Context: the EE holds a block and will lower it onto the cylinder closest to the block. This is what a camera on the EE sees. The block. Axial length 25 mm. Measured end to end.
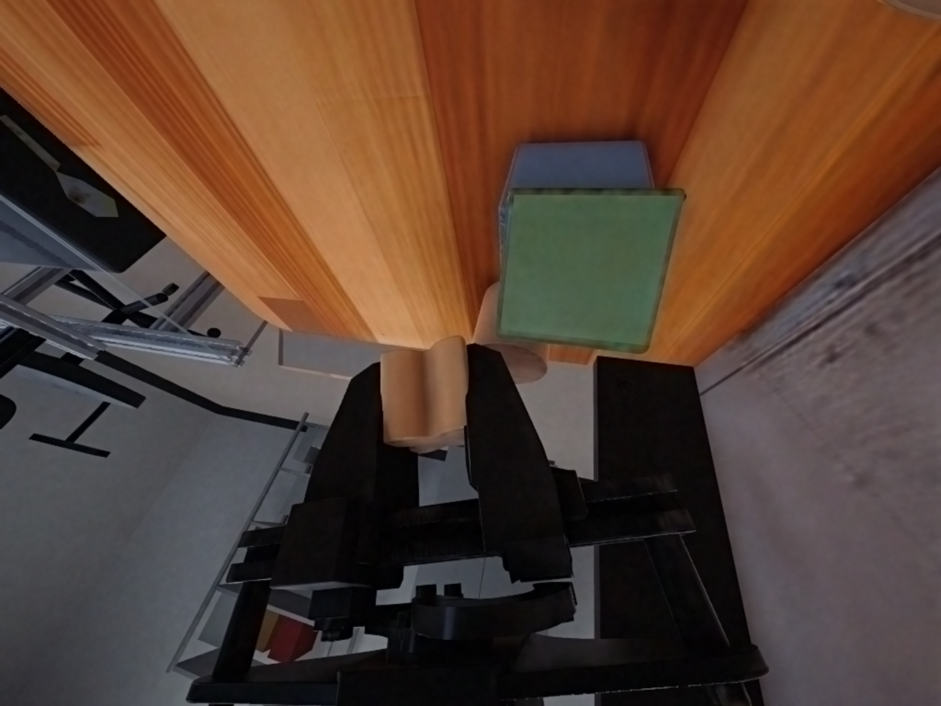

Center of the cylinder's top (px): [506, 366]
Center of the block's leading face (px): [434, 360]
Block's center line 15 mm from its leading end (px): [437, 406]
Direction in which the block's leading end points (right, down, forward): [-0.12, -0.88, 0.45]
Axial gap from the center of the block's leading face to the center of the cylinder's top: 11 mm
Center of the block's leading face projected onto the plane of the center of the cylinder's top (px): [443, 333]
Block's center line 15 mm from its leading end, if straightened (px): [419, 404]
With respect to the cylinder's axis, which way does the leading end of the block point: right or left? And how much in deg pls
19.8 degrees left
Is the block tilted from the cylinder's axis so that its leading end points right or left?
Left
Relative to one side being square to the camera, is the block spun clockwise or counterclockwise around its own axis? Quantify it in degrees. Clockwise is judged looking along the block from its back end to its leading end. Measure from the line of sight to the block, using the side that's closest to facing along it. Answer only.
17.5 degrees counterclockwise
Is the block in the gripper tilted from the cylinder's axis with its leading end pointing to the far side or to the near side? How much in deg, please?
2.5 degrees to the near side
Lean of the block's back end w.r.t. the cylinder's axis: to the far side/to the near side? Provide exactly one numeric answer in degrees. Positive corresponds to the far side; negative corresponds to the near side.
2.5
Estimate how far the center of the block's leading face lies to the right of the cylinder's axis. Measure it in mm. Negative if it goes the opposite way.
-24
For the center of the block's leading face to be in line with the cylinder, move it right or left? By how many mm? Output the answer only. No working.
24 mm right
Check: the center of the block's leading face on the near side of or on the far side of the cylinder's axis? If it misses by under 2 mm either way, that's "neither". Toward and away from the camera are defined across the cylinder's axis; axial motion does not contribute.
Near side
